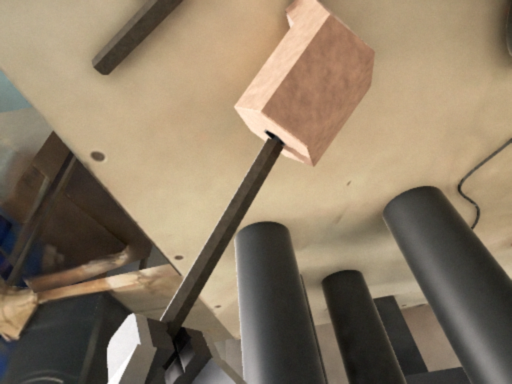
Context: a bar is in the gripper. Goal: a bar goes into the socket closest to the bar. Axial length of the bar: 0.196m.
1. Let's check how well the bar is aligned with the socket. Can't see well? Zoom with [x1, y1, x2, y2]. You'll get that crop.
[210, 90, 310, 190]
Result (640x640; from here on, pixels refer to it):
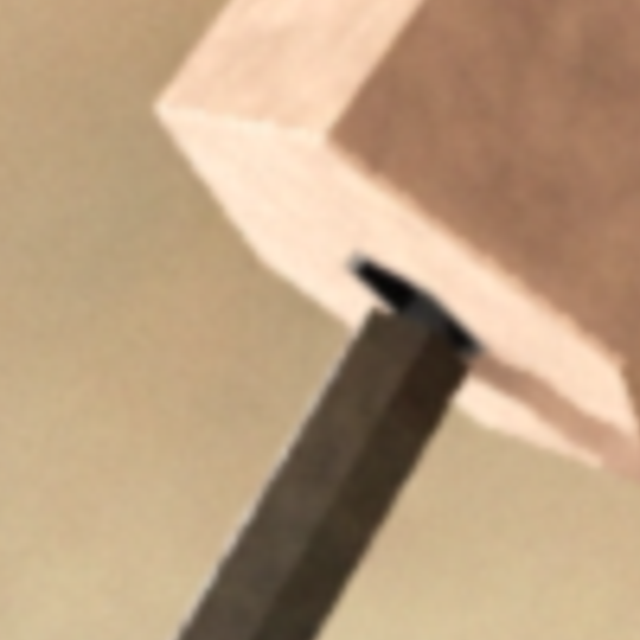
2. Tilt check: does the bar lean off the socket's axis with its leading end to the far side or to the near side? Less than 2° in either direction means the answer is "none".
far side
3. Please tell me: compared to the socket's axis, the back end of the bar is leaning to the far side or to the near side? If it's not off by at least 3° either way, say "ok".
near side
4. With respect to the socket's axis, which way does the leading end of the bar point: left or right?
left
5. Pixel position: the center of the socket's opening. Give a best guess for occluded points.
(414, 306)
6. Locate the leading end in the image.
(414, 345)
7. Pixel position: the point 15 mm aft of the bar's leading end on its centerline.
(319, 509)
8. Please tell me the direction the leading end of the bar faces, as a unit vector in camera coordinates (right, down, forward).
[0.49, -0.85, 0.18]
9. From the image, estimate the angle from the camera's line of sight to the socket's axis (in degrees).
77
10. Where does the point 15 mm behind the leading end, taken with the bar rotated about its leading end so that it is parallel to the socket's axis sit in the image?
(301, 504)
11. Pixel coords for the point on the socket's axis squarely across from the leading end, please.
(399, 327)
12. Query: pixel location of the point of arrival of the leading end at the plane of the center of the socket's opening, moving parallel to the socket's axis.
(428, 325)
